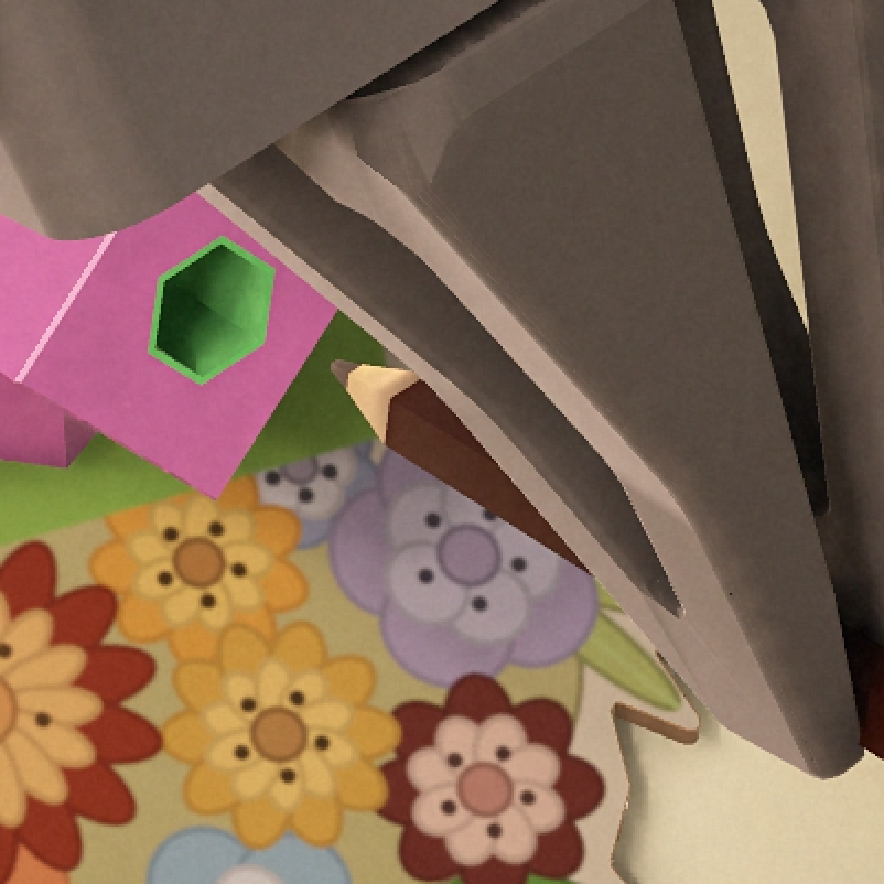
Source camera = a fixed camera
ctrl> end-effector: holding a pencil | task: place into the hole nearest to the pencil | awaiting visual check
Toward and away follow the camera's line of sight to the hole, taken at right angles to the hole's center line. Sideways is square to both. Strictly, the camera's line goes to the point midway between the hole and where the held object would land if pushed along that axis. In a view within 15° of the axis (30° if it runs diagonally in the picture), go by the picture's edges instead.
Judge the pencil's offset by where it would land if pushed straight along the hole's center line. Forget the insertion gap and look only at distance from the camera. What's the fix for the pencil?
Move it away from the camera.
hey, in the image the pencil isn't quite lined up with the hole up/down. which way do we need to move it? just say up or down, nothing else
down
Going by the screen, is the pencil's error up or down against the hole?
The error is up on the screen.
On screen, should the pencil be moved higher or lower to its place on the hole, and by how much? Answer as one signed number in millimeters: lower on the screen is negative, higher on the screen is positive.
-2 mm
